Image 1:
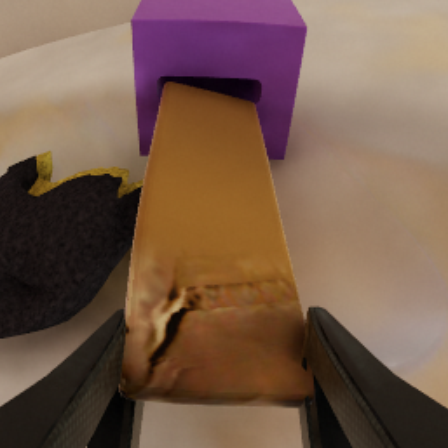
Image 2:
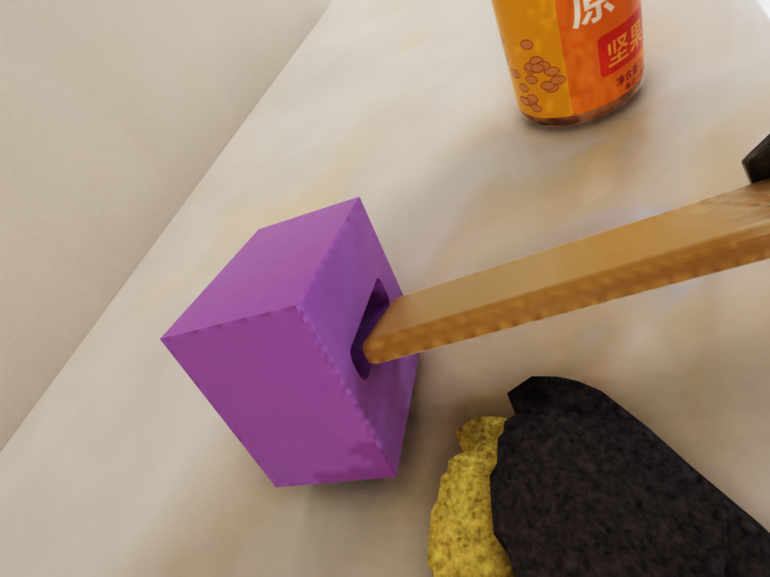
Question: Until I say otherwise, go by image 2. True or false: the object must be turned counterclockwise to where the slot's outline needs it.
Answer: True

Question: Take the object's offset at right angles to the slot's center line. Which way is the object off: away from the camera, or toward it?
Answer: away

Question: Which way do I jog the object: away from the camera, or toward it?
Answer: toward

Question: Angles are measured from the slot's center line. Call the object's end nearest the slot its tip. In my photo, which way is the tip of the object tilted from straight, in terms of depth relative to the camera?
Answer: Away from the camera

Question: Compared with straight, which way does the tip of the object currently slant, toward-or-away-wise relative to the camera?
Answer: Away from the camera

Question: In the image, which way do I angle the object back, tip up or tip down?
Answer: Tip up

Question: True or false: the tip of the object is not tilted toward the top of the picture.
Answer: True

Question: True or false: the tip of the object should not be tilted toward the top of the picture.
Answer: False

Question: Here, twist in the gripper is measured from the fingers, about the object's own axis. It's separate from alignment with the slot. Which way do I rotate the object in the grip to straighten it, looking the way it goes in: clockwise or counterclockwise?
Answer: counterclockwise

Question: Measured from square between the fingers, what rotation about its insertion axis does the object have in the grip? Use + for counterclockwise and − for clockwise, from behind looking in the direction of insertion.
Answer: -17°

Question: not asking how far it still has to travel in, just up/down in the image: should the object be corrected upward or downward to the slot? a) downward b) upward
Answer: b

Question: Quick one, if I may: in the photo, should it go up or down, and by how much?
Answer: Up, 2.4 mm
